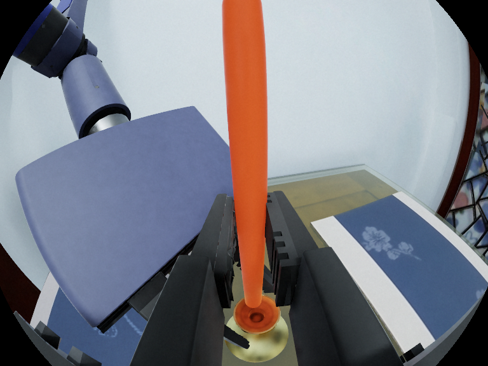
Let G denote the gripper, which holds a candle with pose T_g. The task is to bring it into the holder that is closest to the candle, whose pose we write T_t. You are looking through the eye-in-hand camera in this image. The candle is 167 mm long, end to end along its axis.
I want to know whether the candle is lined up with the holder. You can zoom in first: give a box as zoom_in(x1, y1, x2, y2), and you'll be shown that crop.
zoom_in(200, 260, 300, 360)
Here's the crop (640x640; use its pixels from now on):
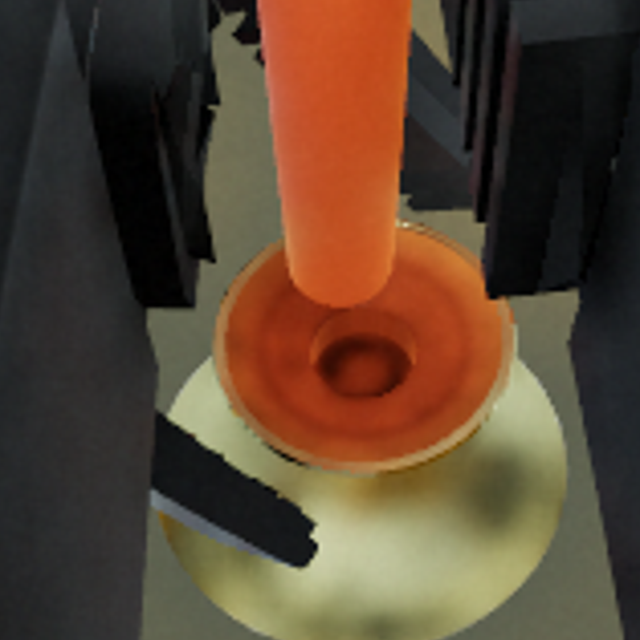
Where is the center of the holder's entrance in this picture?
[364, 338]
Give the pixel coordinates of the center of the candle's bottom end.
[340, 263]
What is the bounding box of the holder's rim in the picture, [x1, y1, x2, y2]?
[230, 228, 497, 457]
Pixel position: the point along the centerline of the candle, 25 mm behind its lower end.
[338, 177]
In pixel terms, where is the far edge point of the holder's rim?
[362, 228]
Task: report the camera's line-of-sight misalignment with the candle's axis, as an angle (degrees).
20°
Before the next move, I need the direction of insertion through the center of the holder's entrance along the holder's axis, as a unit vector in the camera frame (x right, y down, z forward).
[0.05, 0.88, 0.48]
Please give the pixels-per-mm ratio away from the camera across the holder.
7.5
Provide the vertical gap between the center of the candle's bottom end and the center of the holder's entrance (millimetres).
8.7 mm
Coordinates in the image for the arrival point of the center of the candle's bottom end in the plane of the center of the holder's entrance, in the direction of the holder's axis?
[341, 291]
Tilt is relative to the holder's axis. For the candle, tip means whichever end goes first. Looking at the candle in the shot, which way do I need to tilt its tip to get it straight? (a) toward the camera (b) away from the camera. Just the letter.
a
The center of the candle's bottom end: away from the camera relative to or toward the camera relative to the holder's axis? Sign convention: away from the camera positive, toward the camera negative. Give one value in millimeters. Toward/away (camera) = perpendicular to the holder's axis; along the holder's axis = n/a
6.5
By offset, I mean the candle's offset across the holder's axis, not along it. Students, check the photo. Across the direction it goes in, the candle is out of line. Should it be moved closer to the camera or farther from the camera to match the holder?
Closer
